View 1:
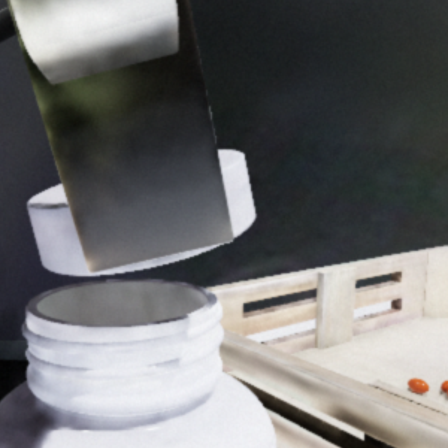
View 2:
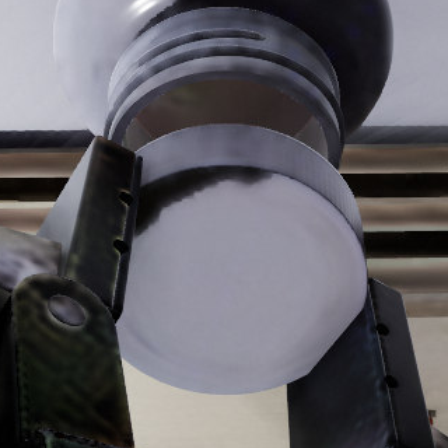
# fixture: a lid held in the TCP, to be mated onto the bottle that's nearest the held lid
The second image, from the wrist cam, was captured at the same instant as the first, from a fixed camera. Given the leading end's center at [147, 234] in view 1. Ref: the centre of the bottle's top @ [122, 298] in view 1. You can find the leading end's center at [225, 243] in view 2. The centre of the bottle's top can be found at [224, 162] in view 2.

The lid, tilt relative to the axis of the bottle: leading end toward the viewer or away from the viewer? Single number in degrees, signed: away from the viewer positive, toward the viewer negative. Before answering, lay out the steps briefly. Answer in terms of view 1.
If it were straight, the lid would be seen about 82° from end-on
It's seen about 76° from end-on
Its rear end leans 82 - 76 = 6° toward the viewer, so its leading end points away from the viewer
Final answer: 6
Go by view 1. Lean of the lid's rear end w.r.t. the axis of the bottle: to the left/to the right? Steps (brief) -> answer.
Leading end at [147, 234]
10 mm back along its center line: [135, 182]
If it were straight, that would be at [146, 180]
The difference has a component of 10.8 px to the left
At about 5.53 px/mm, that's 10.8 / 5.53 = 2.0 mm
Its rear end leans asin(2.0 / 10) = 12° that way, so its leading end points to the right
Final answer: Left
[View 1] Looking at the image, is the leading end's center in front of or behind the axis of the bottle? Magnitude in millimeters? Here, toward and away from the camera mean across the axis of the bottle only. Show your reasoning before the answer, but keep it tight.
View 1: leading end at [147, 234], bottle at [122, 298]
View 2: leading end at [225, 243], bottle at [224, 162]
Let g be the gap along the axis, d the offset away from view 1's camera, and s the offset to the right in view 1
s ≈ 4.9 mm
In view 1 it looks 11.7 mm out along the axis: 0.97 g + 0.25 d - 0.01 s = 11.7
In view 2 it looks 0.1 mm across the axis (right is positive): 0.87 d - 0.49 s = 0.1
Solving: g = 11.4 mm, d = 2.9 mm
Final answer: 2.9 mm behind
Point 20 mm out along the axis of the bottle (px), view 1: [118, 189]
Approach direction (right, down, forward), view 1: [0.02, 0.98, 0.20]
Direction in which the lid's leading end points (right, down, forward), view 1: [0.22, 0.93, 0.31]
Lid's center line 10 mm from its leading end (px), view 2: [225, 283]
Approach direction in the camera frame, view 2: [0.00, -0.72, 0.69]
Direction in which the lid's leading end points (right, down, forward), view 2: [0.01, -0.54, 0.84]
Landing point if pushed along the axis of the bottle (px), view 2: [225, 189]
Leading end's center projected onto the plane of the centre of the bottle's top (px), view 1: [149, 294]
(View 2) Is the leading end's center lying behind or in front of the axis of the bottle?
Behind
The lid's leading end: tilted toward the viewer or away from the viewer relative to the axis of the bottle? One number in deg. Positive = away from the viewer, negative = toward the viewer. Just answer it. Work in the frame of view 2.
13
